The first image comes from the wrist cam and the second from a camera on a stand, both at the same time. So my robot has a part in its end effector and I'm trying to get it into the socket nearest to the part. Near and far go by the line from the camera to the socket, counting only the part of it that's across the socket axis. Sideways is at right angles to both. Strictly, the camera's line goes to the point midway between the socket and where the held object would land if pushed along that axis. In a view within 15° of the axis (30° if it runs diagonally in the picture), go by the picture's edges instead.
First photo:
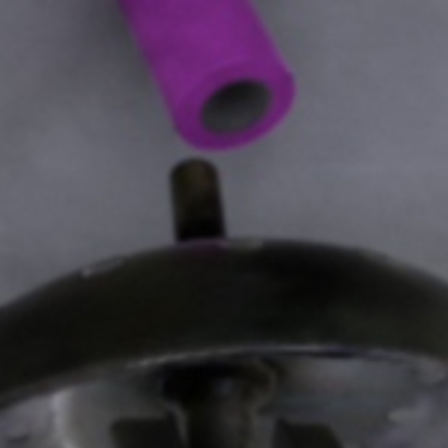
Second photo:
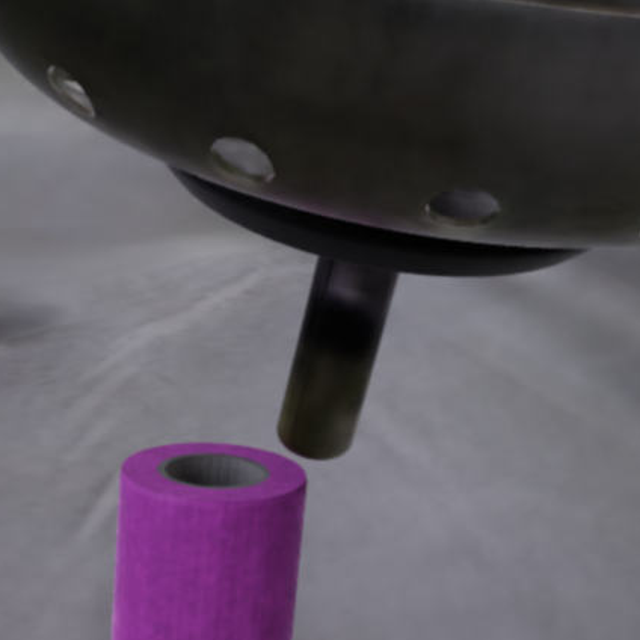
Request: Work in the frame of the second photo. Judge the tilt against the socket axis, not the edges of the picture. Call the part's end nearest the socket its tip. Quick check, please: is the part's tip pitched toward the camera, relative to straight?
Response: No
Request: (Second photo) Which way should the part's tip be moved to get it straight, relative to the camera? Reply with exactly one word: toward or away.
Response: toward
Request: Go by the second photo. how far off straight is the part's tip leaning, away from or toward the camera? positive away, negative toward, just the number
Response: +12°
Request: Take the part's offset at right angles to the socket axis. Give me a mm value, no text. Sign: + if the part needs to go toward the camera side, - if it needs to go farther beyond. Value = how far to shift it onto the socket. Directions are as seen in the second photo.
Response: -3.9
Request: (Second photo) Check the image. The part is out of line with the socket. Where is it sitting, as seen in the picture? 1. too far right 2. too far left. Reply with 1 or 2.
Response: 1
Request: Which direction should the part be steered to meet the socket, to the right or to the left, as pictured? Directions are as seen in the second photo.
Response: It should be steered to the left.
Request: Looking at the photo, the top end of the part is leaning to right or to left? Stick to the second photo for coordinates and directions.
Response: right
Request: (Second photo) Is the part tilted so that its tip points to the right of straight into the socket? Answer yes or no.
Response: no
